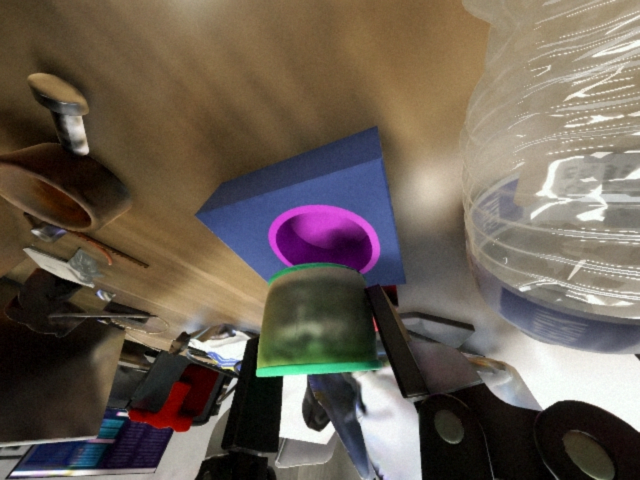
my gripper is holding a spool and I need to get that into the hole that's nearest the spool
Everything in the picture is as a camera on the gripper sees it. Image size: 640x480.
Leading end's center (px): (318, 286)
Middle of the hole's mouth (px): (323, 250)
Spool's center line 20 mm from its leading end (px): (319, 329)
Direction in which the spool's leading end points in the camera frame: [-0.04, -0.81, 0.59]
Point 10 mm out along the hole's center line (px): (321, 266)
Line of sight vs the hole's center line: 52°
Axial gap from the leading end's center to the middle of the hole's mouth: 16.0 mm
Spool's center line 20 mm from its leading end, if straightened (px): (311, 327)
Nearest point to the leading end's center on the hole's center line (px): (319, 277)
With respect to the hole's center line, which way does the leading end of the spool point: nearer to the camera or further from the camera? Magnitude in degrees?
Nearer, 5°
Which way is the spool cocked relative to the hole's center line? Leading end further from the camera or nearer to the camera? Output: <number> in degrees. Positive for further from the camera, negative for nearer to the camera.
-5
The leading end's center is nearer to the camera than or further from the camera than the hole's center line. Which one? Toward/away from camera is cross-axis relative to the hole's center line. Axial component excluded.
Further
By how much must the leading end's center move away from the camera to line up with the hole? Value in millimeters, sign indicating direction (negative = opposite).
-9.2
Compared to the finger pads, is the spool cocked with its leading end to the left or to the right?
Right
